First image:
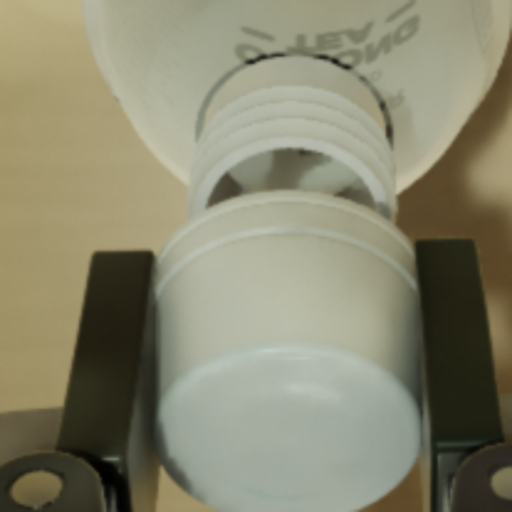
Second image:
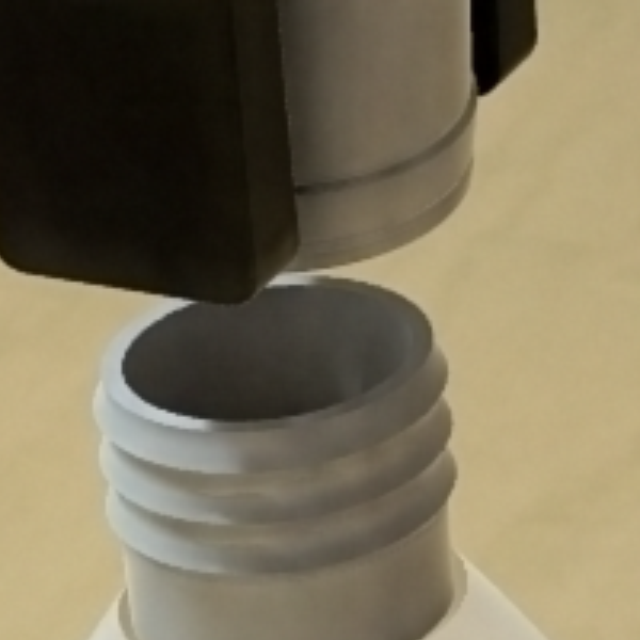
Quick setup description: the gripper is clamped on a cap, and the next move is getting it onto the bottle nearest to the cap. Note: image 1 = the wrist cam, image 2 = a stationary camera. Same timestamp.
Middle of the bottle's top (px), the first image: (291, 222)
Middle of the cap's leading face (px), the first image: (288, 293)
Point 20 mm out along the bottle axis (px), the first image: (288, 316)
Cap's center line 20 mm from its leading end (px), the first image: (288, 420)
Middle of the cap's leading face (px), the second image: (247, 164)
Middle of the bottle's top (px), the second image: (265, 351)
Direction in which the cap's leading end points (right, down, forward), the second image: [0.01, 0.77, 0.64]
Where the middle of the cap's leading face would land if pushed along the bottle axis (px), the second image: (267, 352)
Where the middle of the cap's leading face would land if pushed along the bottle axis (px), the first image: (291, 222)

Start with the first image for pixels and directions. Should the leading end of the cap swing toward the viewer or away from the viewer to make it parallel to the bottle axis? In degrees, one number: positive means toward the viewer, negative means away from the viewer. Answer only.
-8

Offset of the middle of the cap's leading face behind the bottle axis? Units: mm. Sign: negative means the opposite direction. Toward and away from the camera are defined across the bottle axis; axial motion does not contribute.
0.1

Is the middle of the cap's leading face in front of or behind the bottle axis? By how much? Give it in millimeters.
Behind, 0.1 mm

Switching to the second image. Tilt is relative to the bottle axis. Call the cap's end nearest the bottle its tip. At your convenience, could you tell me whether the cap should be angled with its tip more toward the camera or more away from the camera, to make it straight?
Toward
